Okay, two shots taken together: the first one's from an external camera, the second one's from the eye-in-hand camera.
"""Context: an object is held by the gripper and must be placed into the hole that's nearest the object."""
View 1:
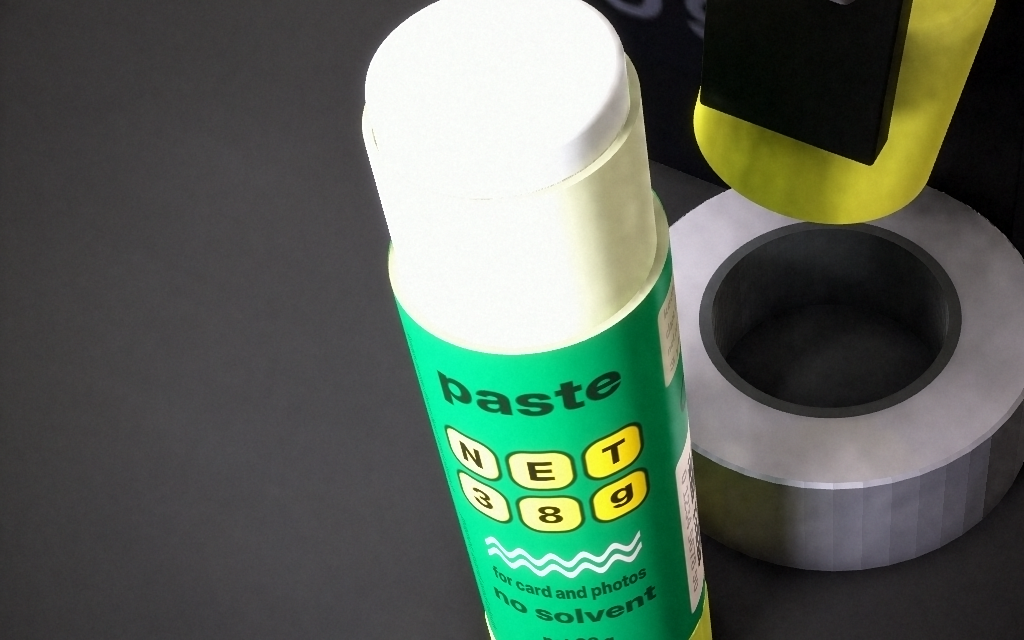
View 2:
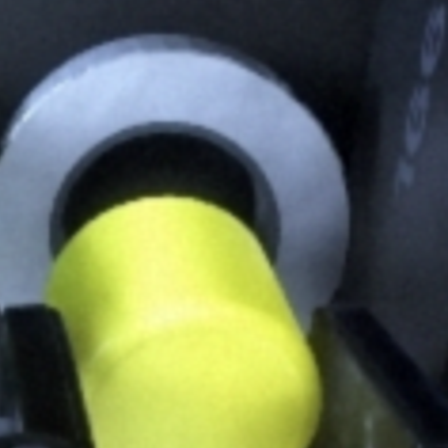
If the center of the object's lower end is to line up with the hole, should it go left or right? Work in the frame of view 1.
Right
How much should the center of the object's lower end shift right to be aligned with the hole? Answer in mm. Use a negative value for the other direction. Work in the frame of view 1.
1.9
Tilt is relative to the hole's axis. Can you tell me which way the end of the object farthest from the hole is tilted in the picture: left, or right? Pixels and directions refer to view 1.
Right
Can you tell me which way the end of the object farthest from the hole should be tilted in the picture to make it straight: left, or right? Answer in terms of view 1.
Left
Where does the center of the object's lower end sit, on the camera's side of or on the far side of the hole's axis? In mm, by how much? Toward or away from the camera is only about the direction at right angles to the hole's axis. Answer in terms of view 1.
Camera's side, 2.3 mm
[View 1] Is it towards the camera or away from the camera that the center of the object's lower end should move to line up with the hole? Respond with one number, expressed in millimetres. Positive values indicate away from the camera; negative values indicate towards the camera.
2.3
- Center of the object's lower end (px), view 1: (812, 136)
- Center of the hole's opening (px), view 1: (828, 314)
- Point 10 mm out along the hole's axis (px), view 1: (828, 268)
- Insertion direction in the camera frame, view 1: [0.14, 0.64, 0.76]
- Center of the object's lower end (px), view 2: (157, 297)
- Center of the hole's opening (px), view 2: (163, 234)
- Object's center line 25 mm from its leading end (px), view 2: (189, 398)
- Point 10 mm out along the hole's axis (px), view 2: (166, 250)
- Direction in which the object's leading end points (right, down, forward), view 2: [0.01, -0.48, 0.88]
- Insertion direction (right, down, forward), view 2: [0.12, -0.29, 0.95]
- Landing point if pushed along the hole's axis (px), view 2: (145, 228)
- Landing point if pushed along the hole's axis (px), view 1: (814, 326)
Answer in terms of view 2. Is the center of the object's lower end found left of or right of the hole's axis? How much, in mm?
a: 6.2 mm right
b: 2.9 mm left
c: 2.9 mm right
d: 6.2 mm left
b
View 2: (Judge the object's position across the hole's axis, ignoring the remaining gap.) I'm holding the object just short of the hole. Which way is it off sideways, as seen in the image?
Left.
